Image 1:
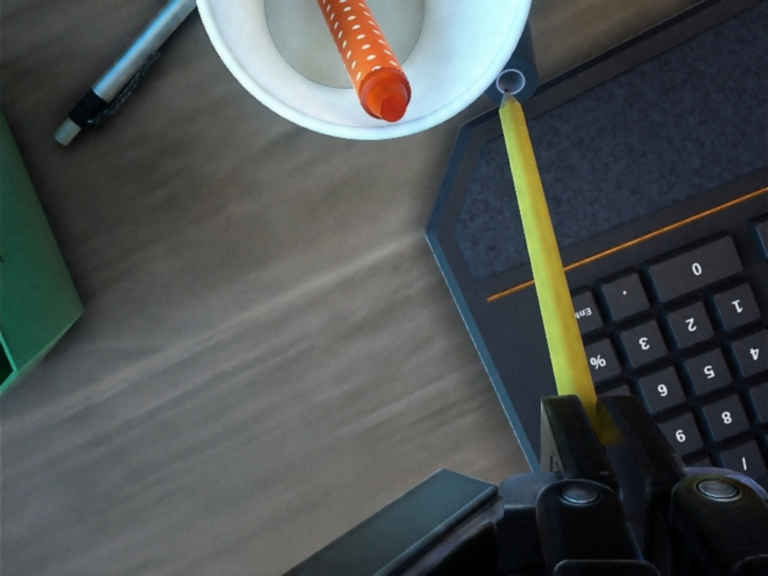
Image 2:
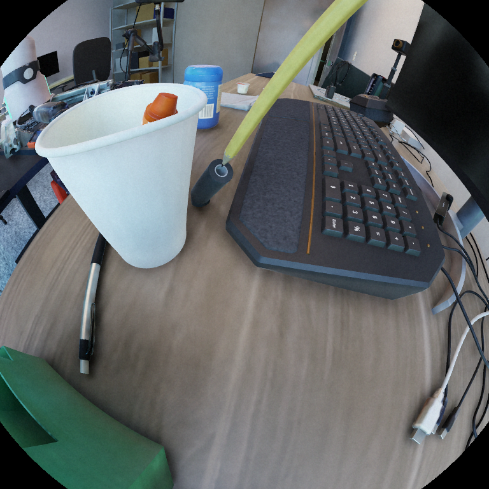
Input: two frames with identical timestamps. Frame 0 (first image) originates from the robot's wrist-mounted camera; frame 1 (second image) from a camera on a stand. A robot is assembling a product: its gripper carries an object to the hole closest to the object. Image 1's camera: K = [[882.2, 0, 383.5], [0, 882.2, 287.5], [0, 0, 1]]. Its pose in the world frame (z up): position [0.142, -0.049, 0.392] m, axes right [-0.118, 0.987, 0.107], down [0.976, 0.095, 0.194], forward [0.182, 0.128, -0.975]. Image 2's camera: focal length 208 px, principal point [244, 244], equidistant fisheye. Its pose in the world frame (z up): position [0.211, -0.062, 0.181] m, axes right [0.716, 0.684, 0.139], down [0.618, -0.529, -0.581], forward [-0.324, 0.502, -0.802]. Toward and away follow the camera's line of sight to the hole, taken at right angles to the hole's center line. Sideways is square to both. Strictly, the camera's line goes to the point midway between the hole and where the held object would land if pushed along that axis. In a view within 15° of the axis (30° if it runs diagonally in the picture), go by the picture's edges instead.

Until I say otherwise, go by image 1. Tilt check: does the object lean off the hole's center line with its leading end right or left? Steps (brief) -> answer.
Leading end at [505, 89]
50 mm back along its center line: [523, 165]
If it were straight, that would be at [515, 182]
The difference has a component of 9.4 px right
At about 3.58 px/mm, that's 9.4 / 3.58 = 2.6 mm
Its tail end leans asin(2.6 / 50) = 3° that way, so its leading end points left
Answer: left

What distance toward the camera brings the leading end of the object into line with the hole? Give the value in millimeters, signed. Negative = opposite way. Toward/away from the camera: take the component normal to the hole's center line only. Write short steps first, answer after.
Image 1: leading end at [505, 89], hole at [510, 82]
Image 2: leading end at [221, 166], hole at [221, 170]
Let g be the gap along the axis, d the offset away from image 1's camera, and s the offset to the right in image 1
s ≈ -1.8 mm
In image 1 it looks 2.1 mm out along the axis: 0.52 g + 0.85 d = 2.1
In image 2 it looks -1.5 mm across the axis (right is positive): 1.0 d - 0.01 s = -1.5
Solving: g = 6.5 mm, d = -1.5 mm
Answer: -1.5

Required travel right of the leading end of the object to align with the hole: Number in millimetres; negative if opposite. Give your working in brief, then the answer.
Leading end at [505, 89], hole at [510, 82]
Gap along the axis ≈ 6.5 mm
Pushed straight in, it lands at [504, 78]
Its miss has a component of 5.6 px left
Scale that way ≈ 3.06 px/mm
Offset = 5.6 / 3.06 = 1.8 mm
Answer: 1.8

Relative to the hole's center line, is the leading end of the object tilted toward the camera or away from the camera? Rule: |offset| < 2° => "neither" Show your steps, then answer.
If it were straight, the object would be seen about 32° from end-on
It's seen about 26° from end-on
Its tail end leans 32 - 26 = 6° toward the camera, so its leading end points away from the camera
Answer: away
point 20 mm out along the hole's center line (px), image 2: [233, 157]
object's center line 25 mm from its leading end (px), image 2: [235, 144]
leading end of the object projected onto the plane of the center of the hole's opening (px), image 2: [218, 170]

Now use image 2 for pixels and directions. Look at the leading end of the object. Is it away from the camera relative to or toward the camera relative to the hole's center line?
toward

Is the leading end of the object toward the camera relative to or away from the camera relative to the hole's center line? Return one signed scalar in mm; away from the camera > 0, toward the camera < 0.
-1.8
